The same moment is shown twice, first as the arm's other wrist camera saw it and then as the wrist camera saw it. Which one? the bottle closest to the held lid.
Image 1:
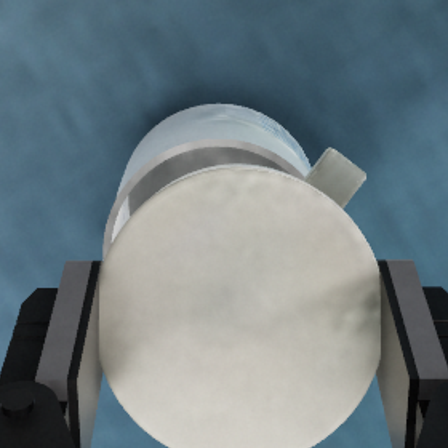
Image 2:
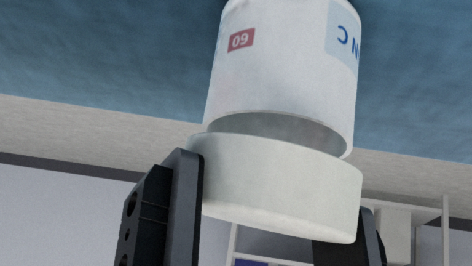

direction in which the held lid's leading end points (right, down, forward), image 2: [0.22, -0.95, 0.24]
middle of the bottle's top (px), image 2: (275, 142)
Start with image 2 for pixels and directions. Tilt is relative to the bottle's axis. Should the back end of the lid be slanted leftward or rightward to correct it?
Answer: It should be slanted rightward.
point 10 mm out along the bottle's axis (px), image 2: (271, 171)
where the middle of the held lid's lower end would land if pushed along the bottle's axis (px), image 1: (237, 281)
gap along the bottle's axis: 9 mm
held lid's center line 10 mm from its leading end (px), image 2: (266, 192)
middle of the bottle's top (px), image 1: (218, 252)
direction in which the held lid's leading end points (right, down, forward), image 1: [-0.01, 0.07, 1.00]
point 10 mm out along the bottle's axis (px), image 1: (218, 267)
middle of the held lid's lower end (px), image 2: (272, 160)
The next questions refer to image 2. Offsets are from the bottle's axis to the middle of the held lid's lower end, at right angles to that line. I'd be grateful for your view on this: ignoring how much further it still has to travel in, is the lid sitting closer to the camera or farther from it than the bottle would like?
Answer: closer
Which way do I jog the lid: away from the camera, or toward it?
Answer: away
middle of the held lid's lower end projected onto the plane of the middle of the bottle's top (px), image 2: (276, 133)
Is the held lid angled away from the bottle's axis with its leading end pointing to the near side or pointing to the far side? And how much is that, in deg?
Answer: 7 degrees to the near side
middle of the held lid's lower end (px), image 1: (238, 295)
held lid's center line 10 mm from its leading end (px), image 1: (239, 306)
